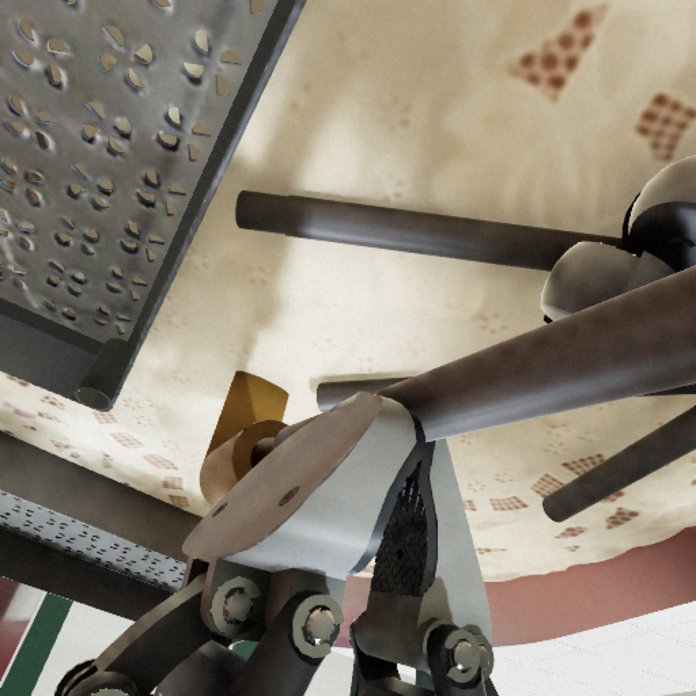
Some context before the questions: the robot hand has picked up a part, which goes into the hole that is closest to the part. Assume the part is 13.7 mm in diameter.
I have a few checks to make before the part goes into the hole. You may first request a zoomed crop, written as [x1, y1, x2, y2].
[210, 370, 350, 510]
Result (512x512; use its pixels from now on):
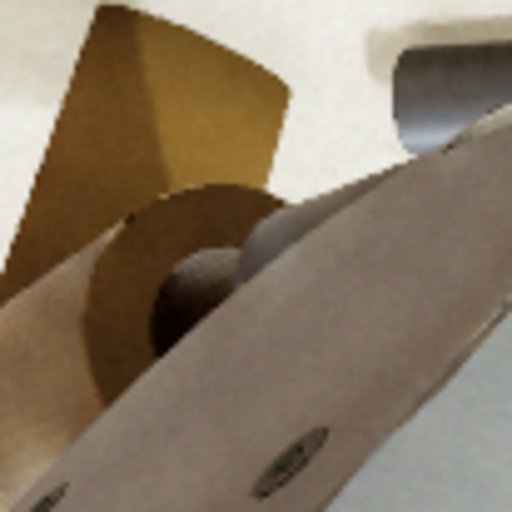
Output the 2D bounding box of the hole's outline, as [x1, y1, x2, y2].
[150, 247, 306, 412]
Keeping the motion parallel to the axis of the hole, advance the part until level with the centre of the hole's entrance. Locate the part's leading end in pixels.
(214, 331)
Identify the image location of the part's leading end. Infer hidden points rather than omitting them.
(308, 285)
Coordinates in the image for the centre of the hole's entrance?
(229, 328)
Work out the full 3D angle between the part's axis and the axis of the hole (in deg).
4 degrees
